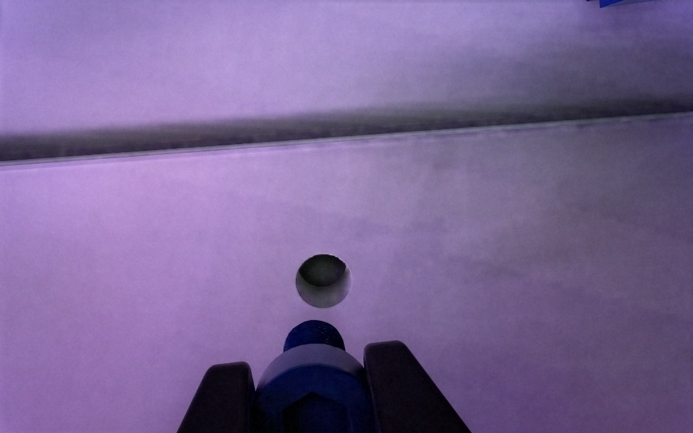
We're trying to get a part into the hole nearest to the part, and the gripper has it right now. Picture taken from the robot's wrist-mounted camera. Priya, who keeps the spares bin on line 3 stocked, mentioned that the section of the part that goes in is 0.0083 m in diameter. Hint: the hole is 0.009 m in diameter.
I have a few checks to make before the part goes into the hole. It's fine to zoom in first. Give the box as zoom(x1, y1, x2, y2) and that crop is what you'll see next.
zoom(180, 143, 470, 433)
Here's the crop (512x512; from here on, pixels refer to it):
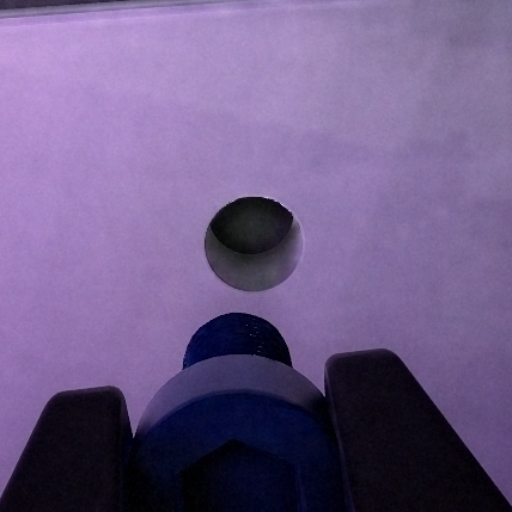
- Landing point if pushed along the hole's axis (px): (234, 284)
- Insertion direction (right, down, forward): [-0.06, -0.15, 0.99]
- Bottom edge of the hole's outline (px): (254, 291)
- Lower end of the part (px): (237, 363)
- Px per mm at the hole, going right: 10.7
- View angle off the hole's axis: 13.8°
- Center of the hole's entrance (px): (254, 244)
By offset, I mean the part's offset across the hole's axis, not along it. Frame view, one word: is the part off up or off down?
down
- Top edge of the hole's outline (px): (253, 196)
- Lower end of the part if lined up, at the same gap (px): (261, 314)
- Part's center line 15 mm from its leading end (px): (235, 423)
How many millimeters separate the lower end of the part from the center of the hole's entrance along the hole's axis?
Unclear when looking along the axis: about 13 to 26 mm. A side view would help.
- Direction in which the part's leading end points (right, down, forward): [-0.04, -0.08, 1.00]
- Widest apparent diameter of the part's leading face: 107 px
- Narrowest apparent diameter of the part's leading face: 104 px
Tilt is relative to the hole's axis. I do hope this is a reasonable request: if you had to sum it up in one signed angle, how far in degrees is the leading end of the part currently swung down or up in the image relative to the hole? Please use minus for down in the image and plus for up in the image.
-4.2°
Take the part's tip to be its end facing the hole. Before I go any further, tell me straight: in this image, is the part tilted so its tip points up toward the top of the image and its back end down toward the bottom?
No
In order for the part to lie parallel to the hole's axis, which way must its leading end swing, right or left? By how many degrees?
1.0° left
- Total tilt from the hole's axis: 4.3°
